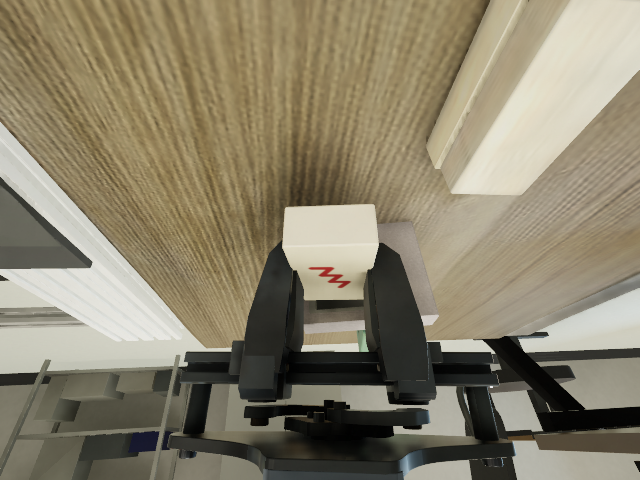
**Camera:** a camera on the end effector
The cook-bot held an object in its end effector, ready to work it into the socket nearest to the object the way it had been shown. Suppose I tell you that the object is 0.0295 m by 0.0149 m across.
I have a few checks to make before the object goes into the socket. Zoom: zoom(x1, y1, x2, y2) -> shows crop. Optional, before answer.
zoom(240, 130, 450, 340)
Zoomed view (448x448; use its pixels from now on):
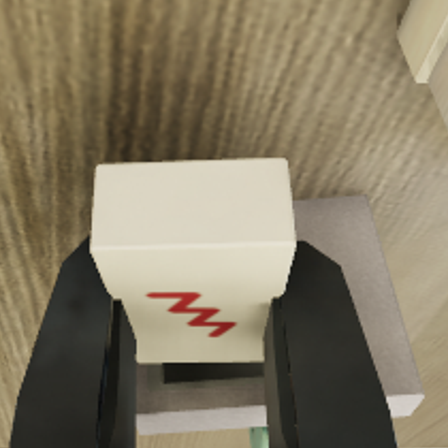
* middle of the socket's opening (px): (223, 346)
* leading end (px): (201, 331)
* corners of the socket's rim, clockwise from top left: (158, 320), (282, 311), (293, 374), (161, 384)
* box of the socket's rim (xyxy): [158, 311, 293, 384]
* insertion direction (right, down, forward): [0.07, 0.56, 0.83]
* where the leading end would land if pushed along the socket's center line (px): (202, 346)

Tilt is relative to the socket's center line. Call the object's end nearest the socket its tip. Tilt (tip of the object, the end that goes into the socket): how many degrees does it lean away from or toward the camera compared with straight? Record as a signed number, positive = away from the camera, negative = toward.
7°

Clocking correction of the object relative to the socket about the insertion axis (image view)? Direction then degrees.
CCW 3 deg

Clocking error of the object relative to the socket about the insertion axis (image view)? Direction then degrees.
CW 3 deg

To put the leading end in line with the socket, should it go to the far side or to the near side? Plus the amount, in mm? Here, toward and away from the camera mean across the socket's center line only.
0.0 mm

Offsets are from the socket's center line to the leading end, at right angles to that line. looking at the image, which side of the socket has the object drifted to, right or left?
left

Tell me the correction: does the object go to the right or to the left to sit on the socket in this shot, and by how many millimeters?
To the right, 5.2 millimeters
